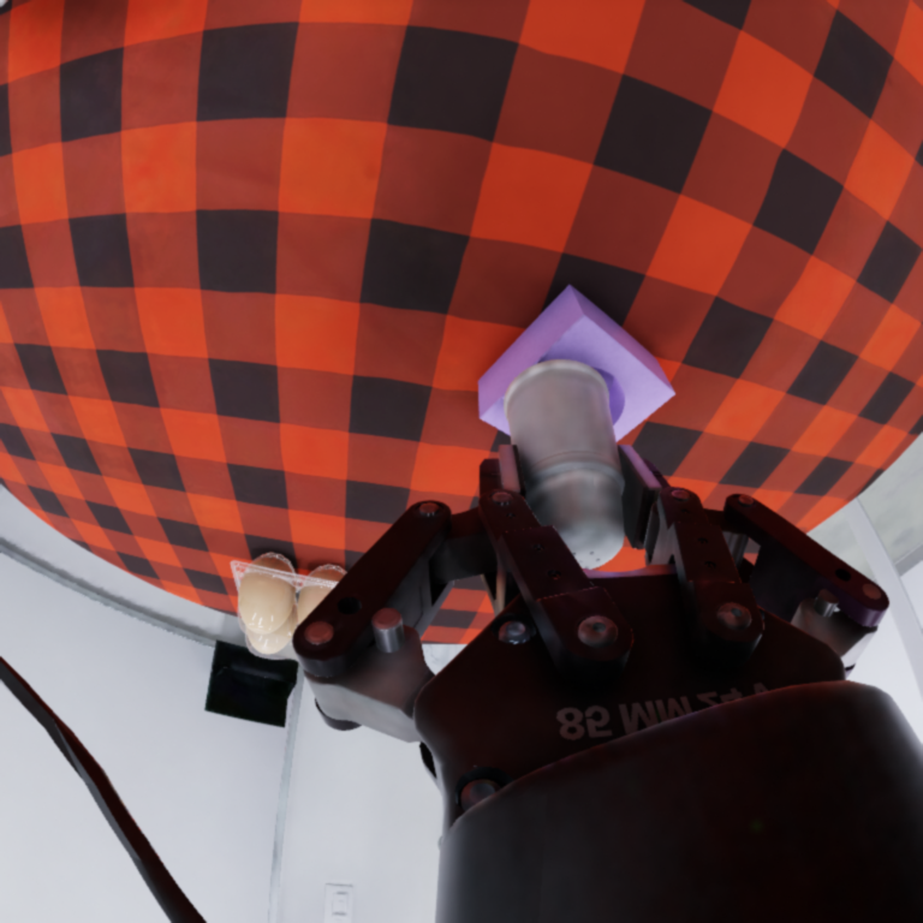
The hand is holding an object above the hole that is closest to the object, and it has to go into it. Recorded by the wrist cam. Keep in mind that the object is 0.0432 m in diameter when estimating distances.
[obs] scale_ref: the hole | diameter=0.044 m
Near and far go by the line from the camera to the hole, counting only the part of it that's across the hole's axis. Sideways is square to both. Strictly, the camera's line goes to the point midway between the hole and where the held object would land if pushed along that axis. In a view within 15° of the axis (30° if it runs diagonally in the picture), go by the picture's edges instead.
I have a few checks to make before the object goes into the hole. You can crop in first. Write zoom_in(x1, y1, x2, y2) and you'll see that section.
zoom_in(330, 250, 790, 710)
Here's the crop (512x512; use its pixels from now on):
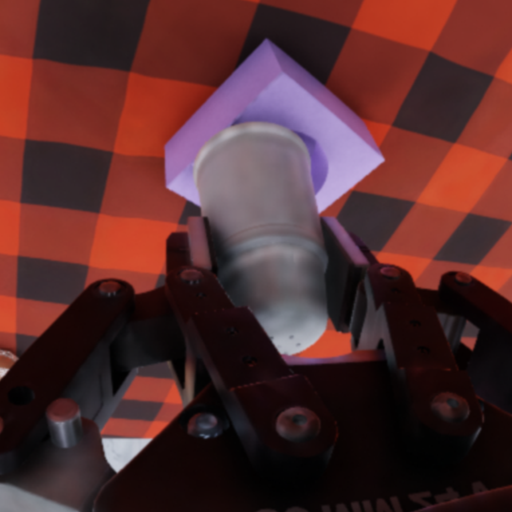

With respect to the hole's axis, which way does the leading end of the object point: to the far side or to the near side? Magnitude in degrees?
4° to the near side

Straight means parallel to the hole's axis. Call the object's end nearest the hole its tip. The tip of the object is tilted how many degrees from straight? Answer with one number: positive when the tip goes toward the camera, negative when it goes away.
+4°

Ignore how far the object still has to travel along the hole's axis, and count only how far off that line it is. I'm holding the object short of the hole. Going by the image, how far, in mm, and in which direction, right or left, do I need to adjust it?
8.3 mm, right

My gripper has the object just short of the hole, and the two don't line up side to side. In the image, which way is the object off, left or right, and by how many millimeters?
Left, 8.3 mm

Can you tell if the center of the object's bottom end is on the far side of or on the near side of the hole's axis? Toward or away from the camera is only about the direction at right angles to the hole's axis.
near side

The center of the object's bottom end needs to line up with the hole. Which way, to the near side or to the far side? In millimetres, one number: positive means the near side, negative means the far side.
-16.5

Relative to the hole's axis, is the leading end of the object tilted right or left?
right

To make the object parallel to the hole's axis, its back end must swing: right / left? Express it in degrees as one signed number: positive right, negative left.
2
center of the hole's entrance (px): [275, 175]
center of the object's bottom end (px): [251, 167]
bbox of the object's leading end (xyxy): [193, 120, 309, 207]
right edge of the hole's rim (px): [328, 161]
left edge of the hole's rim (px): [223, 188]
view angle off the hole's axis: 41°
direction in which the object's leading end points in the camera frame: [0.02, -0.76, 0.64]
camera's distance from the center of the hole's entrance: 20.8 cm
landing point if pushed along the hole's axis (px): [247, 148]
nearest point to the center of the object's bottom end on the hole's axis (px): [281, 193]
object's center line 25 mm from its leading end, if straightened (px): [262, 213]
